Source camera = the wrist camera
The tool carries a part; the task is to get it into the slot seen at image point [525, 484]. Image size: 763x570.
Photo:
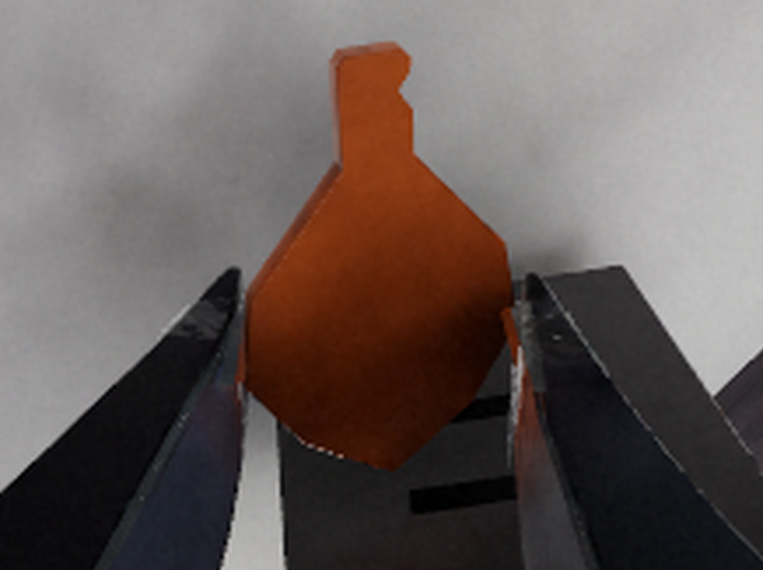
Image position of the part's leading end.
[390, 465]
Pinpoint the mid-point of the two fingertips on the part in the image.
[385, 304]
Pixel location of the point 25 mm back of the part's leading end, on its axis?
[381, 315]
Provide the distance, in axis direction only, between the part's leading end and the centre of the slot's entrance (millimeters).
6.6
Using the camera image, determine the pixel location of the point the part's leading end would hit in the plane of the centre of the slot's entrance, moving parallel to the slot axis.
[393, 499]
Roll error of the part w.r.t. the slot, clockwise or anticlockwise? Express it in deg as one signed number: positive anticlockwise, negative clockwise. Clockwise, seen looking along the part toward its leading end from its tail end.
12
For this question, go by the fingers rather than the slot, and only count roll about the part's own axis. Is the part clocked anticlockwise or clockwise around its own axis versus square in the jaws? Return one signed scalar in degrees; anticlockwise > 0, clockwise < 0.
23
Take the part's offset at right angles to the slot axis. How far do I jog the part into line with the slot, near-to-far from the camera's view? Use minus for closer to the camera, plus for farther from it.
+2.2 mm
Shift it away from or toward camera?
Away
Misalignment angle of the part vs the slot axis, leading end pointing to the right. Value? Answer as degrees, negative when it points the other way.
-1
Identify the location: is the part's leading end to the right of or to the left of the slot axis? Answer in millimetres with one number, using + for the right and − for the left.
-17.6
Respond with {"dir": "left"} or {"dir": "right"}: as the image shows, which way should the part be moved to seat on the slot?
{"dir": "right"}
